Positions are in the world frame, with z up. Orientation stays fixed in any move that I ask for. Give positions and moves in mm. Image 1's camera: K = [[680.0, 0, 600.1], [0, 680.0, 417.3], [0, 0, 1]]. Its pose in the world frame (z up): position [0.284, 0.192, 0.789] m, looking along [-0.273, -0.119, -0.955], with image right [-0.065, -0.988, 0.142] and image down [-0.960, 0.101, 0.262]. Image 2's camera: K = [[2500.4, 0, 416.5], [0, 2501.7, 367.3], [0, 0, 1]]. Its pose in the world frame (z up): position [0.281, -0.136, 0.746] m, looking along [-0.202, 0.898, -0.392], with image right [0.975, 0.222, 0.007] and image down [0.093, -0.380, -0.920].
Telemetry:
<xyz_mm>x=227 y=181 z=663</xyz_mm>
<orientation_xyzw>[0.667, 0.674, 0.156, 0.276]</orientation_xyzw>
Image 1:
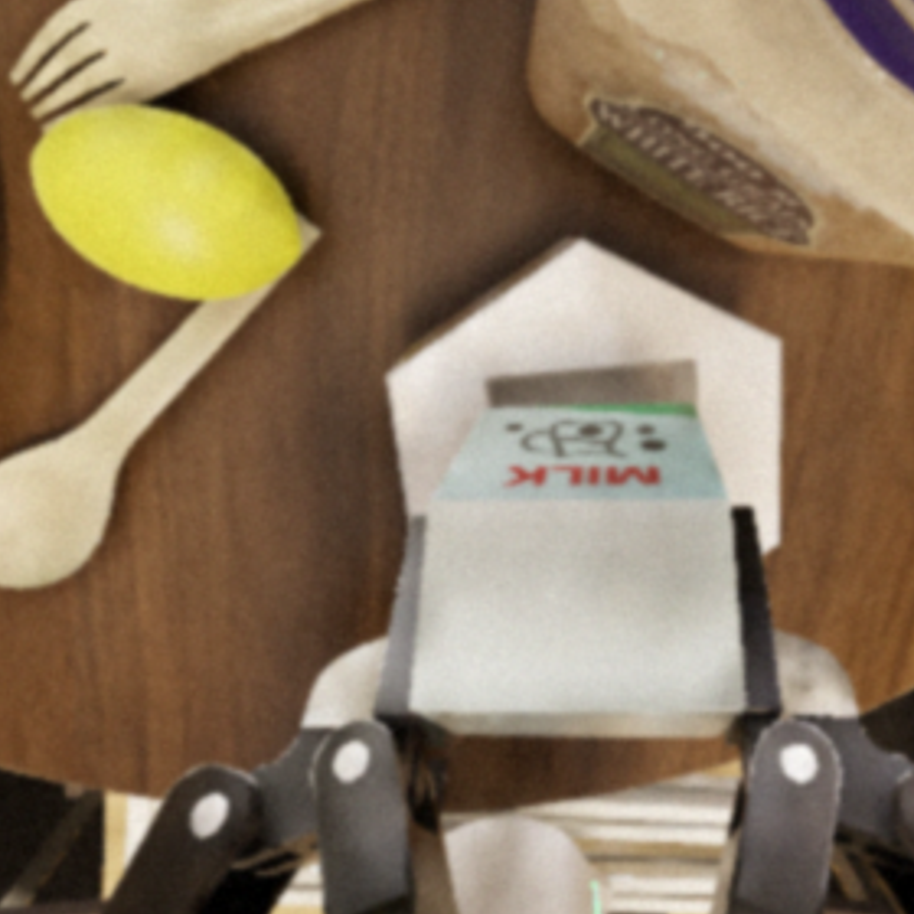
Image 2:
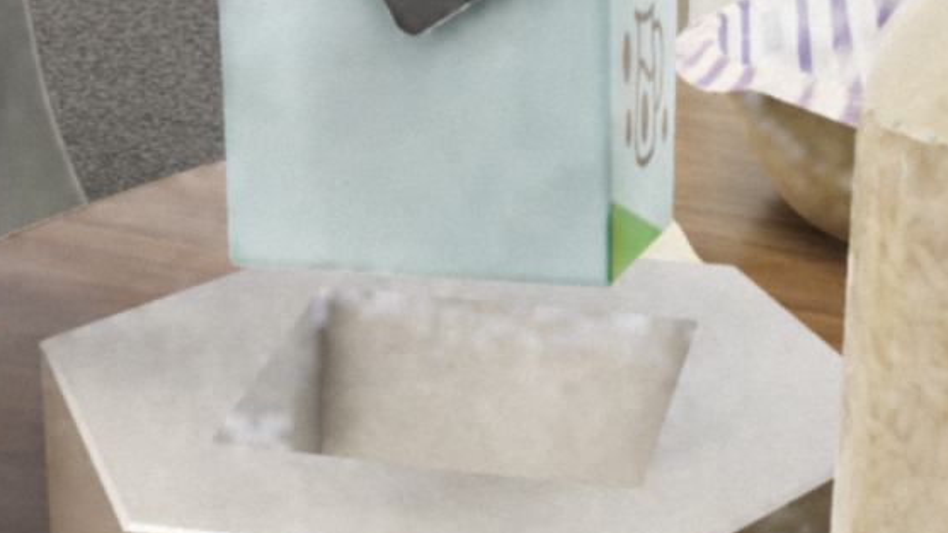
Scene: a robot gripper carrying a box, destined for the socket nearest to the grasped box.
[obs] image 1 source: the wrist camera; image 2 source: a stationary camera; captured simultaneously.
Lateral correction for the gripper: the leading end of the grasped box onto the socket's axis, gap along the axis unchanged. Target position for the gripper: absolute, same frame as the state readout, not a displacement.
x=229 y=177 z=663

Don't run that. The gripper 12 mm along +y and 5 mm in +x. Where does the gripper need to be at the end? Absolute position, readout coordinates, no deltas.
x=232 y=193 z=663
